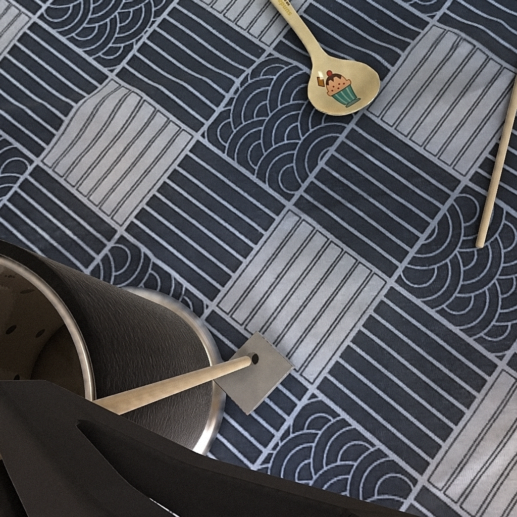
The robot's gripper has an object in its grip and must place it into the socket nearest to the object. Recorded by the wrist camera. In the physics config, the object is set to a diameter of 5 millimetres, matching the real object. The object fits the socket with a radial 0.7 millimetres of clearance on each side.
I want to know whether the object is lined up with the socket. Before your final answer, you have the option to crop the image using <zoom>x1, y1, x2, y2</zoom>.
<zoom>200, 310, 300, 410</zoom>
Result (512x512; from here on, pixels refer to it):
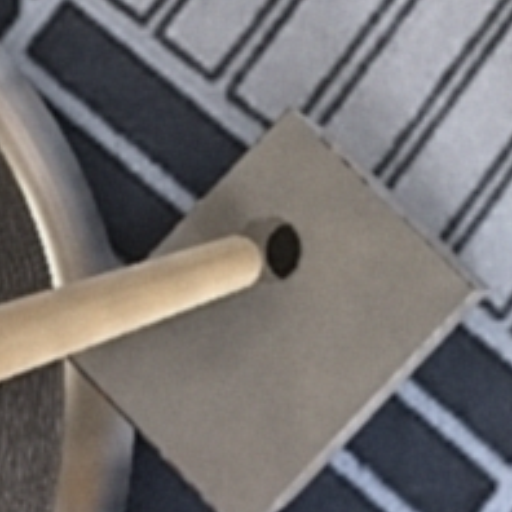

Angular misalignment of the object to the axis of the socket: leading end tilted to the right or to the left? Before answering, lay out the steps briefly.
Leading end at (237, 261)
50 mm back along its center line: (95, 309)
If it were straight, that would be at (161, 257)
The difference has a component of 65.7 px to the left
At about 13.08 px/mm, that's 65.7 / 13.08 = 5.0 mm
Its rear end leans asin(5.0 / 50) = 6° that way, so its leading end points to the right
Answer: Right

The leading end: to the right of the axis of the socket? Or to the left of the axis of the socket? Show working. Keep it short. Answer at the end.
Leading end at (237, 261), socket at (268, 249)
Gap along the axis ≈ 3.4 mm
Pushed straight in, it lands at (242, 262)
Its miss has a component of 26.2 px to the left
Scale that way ≈ 10.45 px/mm
Offset = 26.2 / 10.45 = 2.5 mm
Answer: Left

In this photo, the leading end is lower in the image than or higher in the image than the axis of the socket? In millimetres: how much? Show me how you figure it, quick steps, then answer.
Leading end at (237, 261), socket at (268, 249)
Gap along the axis ≈ 3.4 mm
Pushed straight in, it lands at (242, 262)
Its miss has a component of 12.6 px toward the bottom of the picture
Scale that way ≈ 10.71 px/mm
Offset = 12.6 / 10.71 = 1.2 mm
Answer: Lower, 1.2 mm

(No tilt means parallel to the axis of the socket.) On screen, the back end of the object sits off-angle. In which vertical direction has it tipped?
Down

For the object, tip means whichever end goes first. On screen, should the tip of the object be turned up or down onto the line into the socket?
down

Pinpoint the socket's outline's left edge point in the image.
(234, 249)

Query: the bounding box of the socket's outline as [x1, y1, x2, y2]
[235, 215, 301, 283]

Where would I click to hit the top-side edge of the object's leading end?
(237, 235)

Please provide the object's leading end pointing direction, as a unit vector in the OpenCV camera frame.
[0.19, 0.12, 0.97]
